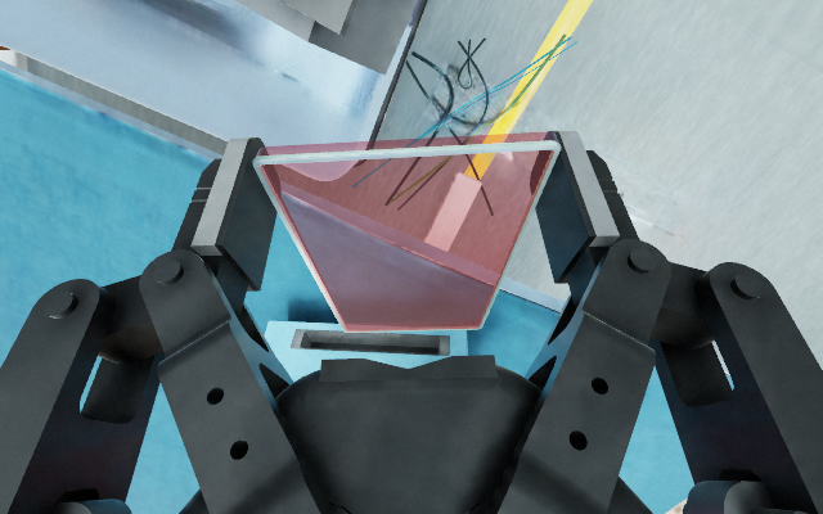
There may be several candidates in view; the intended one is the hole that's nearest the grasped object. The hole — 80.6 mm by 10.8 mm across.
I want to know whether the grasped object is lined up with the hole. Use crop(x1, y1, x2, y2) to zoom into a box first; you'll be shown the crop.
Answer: crop(280, 30, 690, 440)
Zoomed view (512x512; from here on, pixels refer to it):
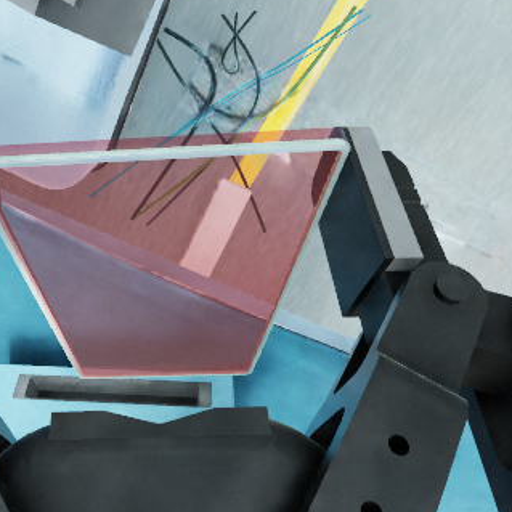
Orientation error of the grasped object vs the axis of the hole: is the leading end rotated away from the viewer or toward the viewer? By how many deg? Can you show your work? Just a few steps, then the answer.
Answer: If it were straight, the grasped object would be seen about 25° from end-on
It's seen about 22° from end-on
Its tail end leans 25 - 22 = 3° toward the viewer, so its leading end points away from the viewer
Final answer: 3° away
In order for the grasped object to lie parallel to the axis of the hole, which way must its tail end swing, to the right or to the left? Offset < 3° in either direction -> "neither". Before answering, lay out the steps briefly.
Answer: Leading end at (165, 371)
50 mm back along its center line: (163, 316)
If it were straight, that would be at (165, 309)
The difference has a component of 3.7 px to the left
At about 2.87 px/mm, that's 3.7 / 2.87 = 1.3 mm
Its tail end leans asin(1.3 / 50) = 1° that way, so its leading end points to the right
Final answer: neither
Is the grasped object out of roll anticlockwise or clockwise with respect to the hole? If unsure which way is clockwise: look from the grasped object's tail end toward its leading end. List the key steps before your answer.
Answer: Across its leading end, its midline runs from (82, 373) to (249, 369)
Matched to the hole, that would run from (82, 368) to (250, 374)
So it's rolled about 4° anticlockwise
Final answer: anticlockwise
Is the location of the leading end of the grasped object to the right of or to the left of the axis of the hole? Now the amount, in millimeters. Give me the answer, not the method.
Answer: 24.8 mm right
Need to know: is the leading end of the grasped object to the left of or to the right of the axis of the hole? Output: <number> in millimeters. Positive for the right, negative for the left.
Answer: 24.8
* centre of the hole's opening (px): (112, 390)
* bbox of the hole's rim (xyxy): [23, 375, 199, 405]
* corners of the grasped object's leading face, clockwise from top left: (82, 367), (248, 362), (250, 375), (81, 380)
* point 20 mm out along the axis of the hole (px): (108, 371)
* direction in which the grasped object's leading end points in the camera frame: [0.02, 0.55, 0.84]
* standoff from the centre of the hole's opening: 13.9 mm
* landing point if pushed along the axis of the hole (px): (165, 384)
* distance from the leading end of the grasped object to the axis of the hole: 24.8 mm
